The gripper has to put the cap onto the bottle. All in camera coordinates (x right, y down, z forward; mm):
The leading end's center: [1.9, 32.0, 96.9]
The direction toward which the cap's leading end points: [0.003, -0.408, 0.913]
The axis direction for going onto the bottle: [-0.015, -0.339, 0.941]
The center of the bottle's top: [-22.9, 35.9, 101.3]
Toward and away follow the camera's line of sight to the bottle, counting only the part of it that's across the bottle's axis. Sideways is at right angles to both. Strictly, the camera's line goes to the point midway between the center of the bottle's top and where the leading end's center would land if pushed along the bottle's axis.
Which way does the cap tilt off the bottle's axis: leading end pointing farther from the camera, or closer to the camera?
closer
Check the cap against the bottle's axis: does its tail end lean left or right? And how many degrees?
left, 0.4°
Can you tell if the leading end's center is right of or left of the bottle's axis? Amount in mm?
right, 24 mm
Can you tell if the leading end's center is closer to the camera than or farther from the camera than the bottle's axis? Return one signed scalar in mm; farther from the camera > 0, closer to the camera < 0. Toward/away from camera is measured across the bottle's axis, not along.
-9
